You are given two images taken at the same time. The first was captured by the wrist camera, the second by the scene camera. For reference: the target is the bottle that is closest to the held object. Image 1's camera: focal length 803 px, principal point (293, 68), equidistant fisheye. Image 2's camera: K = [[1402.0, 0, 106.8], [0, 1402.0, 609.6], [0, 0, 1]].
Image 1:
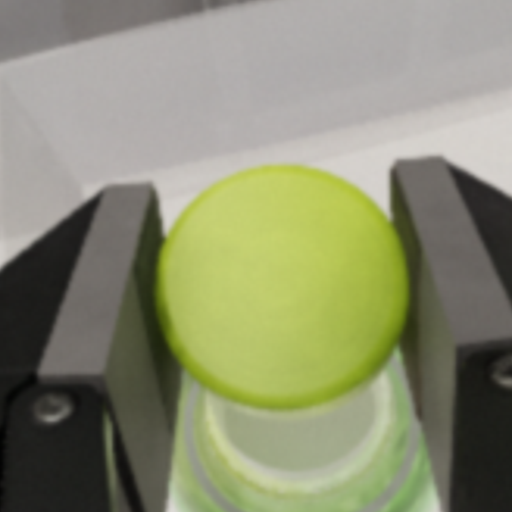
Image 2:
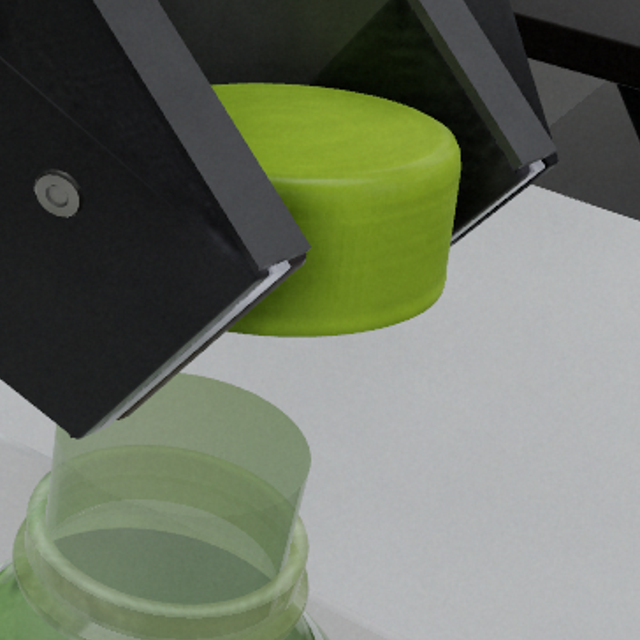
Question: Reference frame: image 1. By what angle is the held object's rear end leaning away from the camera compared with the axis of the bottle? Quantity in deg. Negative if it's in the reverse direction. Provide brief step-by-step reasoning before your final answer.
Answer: Leading end at (285, 302)
10 mm back along its center line: (281, 284)
If it were straight, that would be at (281, 273)
The difference has a component of 10.8 px closer to the camera
At about 8.02 px/mm, that's 10.8 / 8.02 = 1.3 mm
Its rear end leans asin(1.3 / 10) = 7° that way, so its leading end points farther from the camera
Final answer: -7
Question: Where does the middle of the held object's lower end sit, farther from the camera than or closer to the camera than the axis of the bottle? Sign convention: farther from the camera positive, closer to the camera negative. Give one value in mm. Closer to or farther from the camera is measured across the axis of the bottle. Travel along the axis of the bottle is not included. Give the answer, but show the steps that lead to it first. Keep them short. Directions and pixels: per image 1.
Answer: Image 1: leading end at (285, 302), bottle at (295, 387)
Image 2: leading end at (271, 267), bottle at (183, 439)
Let g be the gap along the axis, d the offset away from image 1's camera, and s the offset to the right in image 1
s ≈ 0.5 mm
In image 1 it looks 10.9 mm out along the axis: 0.24 g + 0.97 d - 0.01 s = 10.9
In image 2 it looks 16.0 mm out along the axis: 0.84 g - 0.28 d - 0.46 s = 16.0
Solving: g = 21.3 mm, d = 6.0 mm
Final answer: +6.0
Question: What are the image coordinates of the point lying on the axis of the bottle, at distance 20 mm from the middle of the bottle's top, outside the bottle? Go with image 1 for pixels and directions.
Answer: (289, 350)
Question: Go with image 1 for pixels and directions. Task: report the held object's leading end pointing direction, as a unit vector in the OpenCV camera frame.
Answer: [0.04, 0.48, 0.88]
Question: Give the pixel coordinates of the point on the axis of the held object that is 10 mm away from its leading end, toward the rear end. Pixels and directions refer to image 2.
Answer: (281, 152)
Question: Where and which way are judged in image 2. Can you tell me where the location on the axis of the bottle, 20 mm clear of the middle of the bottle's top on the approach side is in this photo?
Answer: (217, 254)
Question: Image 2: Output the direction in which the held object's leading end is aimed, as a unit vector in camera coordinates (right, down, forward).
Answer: [-0.02, 0.82, 0.57]
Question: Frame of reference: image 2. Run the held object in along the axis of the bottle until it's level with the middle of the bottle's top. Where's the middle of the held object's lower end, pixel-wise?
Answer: (229, 467)
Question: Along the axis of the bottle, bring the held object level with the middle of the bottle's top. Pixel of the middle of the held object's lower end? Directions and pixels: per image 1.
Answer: (292, 349)
